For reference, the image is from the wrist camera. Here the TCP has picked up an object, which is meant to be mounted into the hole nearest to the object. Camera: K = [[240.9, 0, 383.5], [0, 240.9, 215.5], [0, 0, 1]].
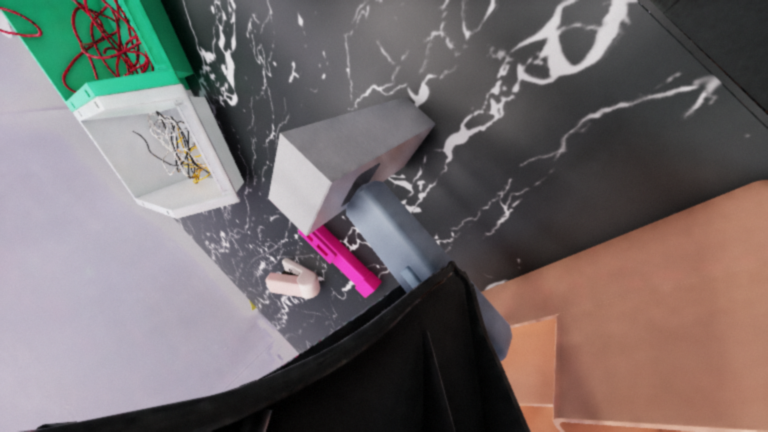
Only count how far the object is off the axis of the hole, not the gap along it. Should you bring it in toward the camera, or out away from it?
In toward the camera
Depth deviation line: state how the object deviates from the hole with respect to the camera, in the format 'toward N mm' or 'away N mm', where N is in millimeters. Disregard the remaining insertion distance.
away 10.1 mm
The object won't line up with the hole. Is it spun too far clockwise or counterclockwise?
It's spun 4.3° too far clockwise.
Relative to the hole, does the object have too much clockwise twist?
Yes.
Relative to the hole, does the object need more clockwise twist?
No.
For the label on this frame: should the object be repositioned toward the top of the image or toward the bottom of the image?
Top
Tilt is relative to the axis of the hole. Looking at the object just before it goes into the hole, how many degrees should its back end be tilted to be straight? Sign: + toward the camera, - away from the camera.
-6.7°
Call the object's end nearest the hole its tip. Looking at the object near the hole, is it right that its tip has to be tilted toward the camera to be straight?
Yes
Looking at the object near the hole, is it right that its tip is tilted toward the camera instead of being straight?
No
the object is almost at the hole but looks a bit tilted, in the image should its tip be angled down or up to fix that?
its tip should be angled down.
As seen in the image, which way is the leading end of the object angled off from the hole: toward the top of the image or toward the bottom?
top
